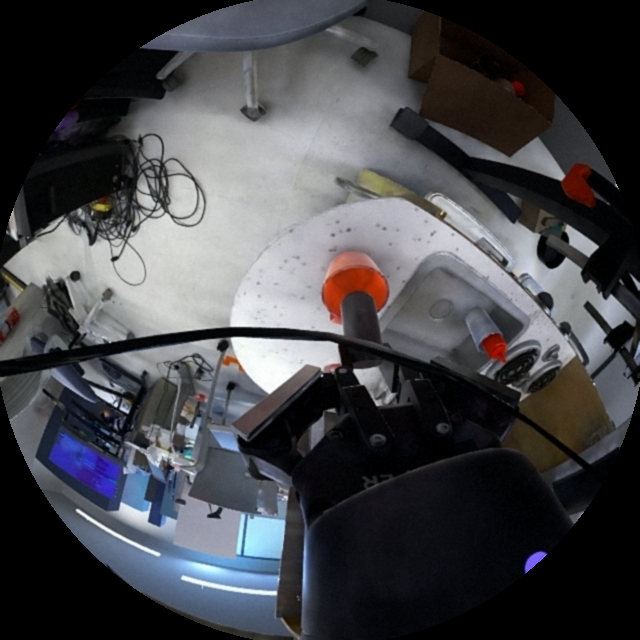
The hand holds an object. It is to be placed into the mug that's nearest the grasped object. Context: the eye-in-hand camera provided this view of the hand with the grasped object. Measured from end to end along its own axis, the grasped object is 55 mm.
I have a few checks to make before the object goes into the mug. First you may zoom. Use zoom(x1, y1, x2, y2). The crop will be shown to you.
zoom(260, 220, 410, 370)
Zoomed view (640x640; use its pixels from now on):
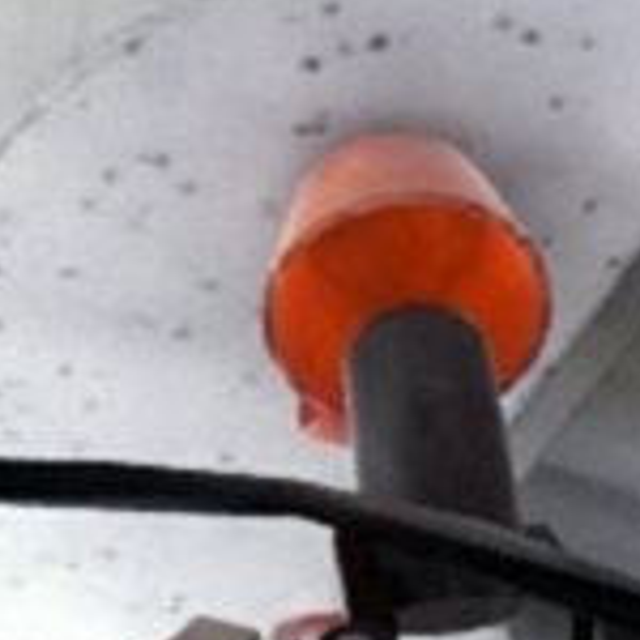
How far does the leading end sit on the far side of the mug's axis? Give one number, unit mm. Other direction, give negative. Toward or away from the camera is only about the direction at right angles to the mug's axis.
0.3
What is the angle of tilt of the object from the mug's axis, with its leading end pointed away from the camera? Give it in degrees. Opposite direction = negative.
-21
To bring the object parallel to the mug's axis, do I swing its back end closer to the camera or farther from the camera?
Closer
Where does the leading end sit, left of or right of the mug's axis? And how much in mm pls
0.6 mm right
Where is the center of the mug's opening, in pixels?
(408, 322)
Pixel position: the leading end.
(414, 338)
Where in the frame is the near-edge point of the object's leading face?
(409, 302)
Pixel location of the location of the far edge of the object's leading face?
(418, 369)
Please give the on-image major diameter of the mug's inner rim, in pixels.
269
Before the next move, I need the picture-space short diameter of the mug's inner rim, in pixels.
217
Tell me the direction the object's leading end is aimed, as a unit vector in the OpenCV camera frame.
[-0.05, -0.89, 0.46]
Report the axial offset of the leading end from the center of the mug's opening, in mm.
4.6
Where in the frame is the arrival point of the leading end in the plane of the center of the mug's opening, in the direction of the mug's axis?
(412, 323)
